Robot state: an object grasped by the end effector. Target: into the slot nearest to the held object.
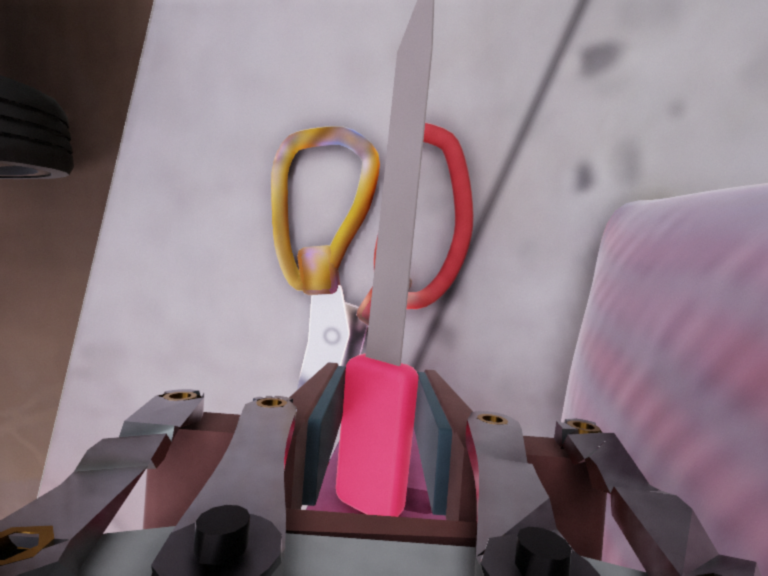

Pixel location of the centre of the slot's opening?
[397, 496]

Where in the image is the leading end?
[368, 506]

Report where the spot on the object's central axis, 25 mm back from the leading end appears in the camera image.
[374, 445]

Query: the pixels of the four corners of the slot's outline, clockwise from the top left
[364, 480], [434, 492], [433, 515], [358, 501]

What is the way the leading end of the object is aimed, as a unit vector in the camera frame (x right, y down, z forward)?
[-0.09, 0.99, 0.14]

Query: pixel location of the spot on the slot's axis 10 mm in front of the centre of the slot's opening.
[399, 474]

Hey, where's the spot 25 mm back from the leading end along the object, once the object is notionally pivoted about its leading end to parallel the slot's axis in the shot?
[373, 447]

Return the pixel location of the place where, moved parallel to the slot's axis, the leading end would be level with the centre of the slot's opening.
[368, 509]

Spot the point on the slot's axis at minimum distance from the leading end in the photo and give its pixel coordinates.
[397, 494]

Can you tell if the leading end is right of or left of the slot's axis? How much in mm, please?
11 mm left

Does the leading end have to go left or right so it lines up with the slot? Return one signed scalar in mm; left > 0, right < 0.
-11

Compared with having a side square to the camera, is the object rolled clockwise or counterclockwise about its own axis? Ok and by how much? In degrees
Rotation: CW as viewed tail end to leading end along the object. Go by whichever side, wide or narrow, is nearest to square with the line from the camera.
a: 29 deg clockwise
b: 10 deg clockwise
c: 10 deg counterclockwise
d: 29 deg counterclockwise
a

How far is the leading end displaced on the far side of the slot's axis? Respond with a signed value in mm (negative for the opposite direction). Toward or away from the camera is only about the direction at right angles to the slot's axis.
-9

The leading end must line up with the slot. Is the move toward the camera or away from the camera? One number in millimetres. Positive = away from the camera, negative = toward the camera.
9

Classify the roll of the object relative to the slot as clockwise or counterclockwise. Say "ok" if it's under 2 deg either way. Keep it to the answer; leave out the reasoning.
clockwise

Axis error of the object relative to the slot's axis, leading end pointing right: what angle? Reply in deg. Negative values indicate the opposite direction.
-1

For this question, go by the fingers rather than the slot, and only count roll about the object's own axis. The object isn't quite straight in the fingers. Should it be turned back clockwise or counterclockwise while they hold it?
It should be turned back counterclockwise, 30 degrees.

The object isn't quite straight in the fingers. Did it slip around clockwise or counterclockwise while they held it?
It slipped around clockwise, 30 degrees.

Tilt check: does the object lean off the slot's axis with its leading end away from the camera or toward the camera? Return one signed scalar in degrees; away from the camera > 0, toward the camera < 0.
-2

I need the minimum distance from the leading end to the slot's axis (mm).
14
